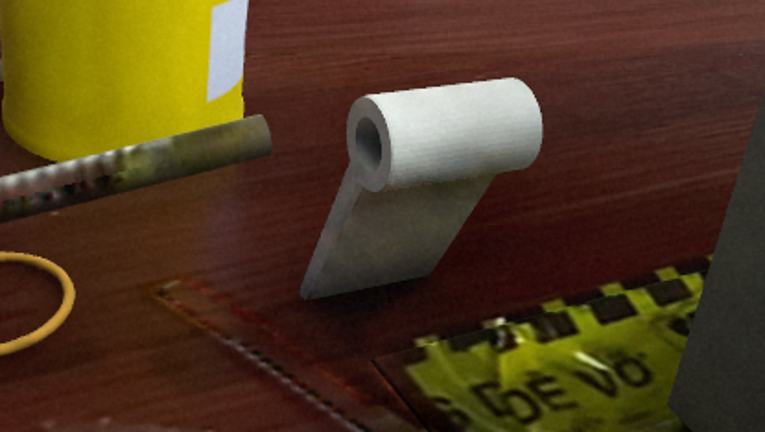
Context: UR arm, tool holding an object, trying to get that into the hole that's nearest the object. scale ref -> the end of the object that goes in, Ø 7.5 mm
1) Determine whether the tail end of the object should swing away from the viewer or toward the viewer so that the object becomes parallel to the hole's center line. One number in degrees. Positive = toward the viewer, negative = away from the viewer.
7.3
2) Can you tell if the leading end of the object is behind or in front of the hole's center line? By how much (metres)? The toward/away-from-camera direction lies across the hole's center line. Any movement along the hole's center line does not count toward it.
Behind, 0.0075 m
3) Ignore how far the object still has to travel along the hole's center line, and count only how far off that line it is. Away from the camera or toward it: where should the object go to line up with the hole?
Toward it
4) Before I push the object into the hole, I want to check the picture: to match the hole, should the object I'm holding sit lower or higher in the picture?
lower
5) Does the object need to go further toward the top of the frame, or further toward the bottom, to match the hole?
Further toward the bottom
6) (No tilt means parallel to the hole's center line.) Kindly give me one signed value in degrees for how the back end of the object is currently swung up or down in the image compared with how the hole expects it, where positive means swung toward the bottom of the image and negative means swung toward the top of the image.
+6.4°
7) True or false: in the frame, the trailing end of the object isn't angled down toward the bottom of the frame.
False
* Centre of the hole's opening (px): (368, 144)
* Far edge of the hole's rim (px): (355, 146)
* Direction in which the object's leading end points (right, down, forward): [0.92, -0.25, 0.29]
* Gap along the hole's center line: 0.0158 m
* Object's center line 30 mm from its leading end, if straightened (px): (94, 157)
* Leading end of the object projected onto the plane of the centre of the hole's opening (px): (346, 124)
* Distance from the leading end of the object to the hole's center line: 0.0085 m
